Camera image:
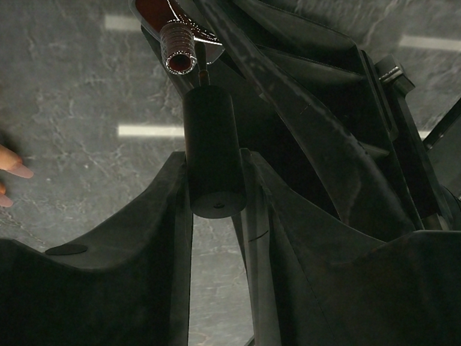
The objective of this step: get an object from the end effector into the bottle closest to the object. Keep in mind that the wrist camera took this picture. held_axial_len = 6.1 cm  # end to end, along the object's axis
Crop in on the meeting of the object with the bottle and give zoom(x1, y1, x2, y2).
zoom(120, 0, 240, 120)
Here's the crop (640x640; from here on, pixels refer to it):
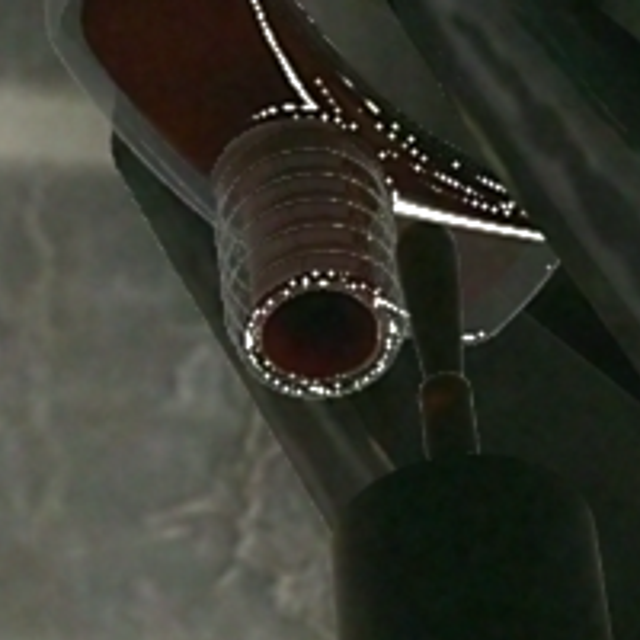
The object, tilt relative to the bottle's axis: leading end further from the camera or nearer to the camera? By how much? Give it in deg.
Nearer, 1 degree
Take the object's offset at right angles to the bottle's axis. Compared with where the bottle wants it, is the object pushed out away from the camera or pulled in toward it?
Pulled in
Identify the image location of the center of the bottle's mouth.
(320, 336)
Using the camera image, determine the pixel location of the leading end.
(424, 237)
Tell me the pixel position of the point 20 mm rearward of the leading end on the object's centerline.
(452, 479)
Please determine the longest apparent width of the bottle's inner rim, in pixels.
115 px
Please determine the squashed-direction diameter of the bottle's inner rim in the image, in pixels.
86 px
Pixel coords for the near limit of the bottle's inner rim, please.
(313, 292)
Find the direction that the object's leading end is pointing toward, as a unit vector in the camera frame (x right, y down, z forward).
[-0.11, -0.84, 0.54]
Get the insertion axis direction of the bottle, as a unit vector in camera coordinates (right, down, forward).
[-0.13, -0.82, 0.55]
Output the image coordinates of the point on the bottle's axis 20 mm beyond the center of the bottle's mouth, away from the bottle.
(343, 570)
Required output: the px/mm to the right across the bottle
15.7
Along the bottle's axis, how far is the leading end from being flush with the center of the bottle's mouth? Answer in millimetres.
0.4 mm
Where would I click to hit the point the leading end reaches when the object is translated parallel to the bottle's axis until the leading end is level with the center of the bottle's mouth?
(423, 233)
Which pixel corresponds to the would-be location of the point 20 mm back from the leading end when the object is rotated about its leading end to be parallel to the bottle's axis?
(456, 473)
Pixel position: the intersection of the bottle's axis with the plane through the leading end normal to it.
(320, 340)
